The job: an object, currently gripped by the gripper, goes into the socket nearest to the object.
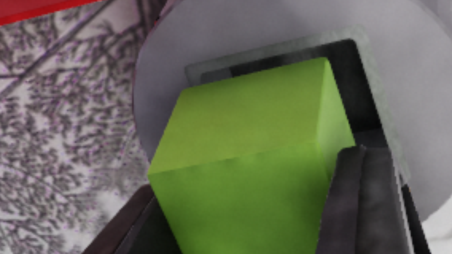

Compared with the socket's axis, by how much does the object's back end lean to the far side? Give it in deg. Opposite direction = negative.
-1
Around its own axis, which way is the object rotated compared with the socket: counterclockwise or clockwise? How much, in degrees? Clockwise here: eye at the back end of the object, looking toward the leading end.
1° clockwise
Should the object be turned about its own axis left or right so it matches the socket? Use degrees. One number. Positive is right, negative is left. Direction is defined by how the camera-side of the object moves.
-1
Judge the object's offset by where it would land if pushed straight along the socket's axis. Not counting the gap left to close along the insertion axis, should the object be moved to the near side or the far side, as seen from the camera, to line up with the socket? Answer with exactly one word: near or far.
near
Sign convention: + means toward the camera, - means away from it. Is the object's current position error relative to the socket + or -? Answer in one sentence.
The error is -.
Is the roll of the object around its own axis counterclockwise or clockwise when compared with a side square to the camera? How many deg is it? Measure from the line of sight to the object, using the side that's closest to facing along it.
27° counterclockwise
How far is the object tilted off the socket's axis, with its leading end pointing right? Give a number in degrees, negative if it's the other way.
-1
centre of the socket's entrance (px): [298, 124]
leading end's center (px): [275, 134]
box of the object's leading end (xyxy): [180, 53, 368, 205]
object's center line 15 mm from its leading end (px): [264, 187]
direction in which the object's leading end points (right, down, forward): [0.19, -0.51, 0.84]
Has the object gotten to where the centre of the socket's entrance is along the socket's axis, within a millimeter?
yes
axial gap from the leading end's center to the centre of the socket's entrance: 0.6 mm
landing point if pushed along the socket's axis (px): [275, 132]
